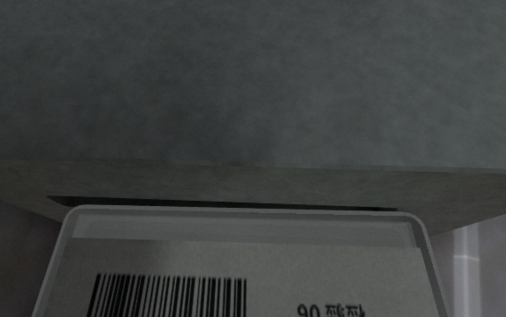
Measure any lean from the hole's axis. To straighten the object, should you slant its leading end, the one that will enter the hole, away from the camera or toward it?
toward
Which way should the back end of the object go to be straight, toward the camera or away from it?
Away from the camera, by 5°.
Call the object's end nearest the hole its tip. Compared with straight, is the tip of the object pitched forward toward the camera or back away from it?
The tip is pitched back away from the camera.
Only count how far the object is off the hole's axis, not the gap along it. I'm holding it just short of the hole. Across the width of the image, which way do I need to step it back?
To the left.
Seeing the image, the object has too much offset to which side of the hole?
The right
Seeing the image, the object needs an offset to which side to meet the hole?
The left
